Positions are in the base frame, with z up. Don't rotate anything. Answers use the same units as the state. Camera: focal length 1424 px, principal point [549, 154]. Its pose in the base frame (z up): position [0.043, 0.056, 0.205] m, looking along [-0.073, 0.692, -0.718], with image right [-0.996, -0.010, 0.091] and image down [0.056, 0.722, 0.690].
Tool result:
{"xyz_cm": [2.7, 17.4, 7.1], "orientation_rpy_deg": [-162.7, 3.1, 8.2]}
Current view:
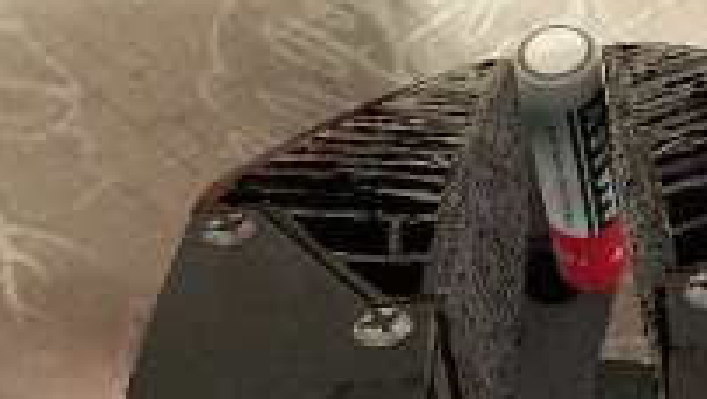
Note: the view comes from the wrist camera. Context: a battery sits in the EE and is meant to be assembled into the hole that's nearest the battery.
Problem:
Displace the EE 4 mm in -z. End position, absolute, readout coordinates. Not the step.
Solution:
[2.7, 17.4, 6.7]

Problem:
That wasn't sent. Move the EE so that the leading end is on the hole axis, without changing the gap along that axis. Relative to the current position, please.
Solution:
[0.5, -0.2, -0.3]
